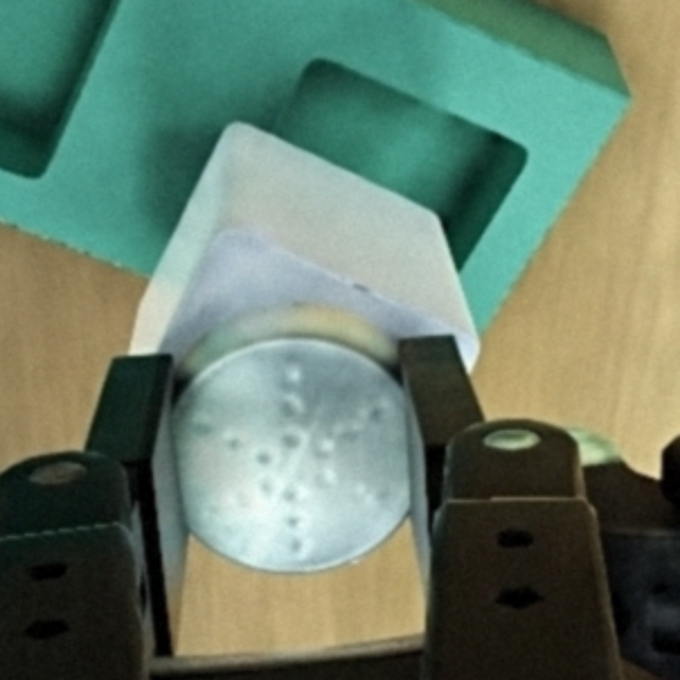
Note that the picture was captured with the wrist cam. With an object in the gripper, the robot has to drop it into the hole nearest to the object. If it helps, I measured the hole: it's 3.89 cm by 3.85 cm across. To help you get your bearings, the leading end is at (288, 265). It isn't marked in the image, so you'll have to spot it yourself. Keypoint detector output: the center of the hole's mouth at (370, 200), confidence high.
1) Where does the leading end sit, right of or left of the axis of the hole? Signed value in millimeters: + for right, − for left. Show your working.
Leading end at (288, 265), hole at (370, 200)
Gap along the axis ≈ 15.1 mm
Pushed straight in, it lands at (288, 214)
Its miss has a component of 82.9 px left
Scale that way ≈ 6.27 px/mm
Offset = 82.9 / 6.27 = 13.2 mm
Answer: -13.2
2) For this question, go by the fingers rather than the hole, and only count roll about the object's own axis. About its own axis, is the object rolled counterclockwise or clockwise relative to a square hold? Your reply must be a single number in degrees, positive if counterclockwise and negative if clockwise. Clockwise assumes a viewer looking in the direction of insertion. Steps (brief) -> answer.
Across its leading end, its midline runs from (180, 216) to (392, 312)
Square in the fingers, that would run from (170, 273) to (405, 257)
So it's rolled about 30° clockwise
Answer: -30
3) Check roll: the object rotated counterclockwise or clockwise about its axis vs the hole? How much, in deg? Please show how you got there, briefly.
Across its leading end, its midline runs from (180, 216) to (392, 312)
Matched to the hole, that would run from (179, 218) to (393, 310)
So it's rolled about 1° clockwise
Answer: 1° clockwise
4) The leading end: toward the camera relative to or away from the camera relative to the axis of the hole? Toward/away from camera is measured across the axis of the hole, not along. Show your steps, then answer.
Leading end at (288, 265), hole at (370, 200)
Gap along the axis ≈ 15.1 mm
Pushed straight in, it lands at (288, 214)
Its miss has a component of 10.1 px away from the camera
Scale that way ≈ 5.42 px/mm
Offset = 10.1 / 5.42 = 1.9 mm
Answer: Away
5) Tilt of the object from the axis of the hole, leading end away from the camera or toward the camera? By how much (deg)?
13° away
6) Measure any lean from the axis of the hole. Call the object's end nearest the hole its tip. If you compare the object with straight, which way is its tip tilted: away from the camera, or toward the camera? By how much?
Away from the camera, 13 degrees
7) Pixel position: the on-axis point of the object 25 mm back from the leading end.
(290, 326)
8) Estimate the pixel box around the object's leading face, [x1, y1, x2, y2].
[132, 113, 445, 406]
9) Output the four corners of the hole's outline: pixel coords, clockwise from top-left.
(311, 51), (535, 149), (422, 332), (209, 250)
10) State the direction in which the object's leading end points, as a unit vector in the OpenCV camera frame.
[-0.07, -0.37, 0.93]
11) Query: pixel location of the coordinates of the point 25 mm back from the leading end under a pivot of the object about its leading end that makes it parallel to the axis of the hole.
(289, 361)
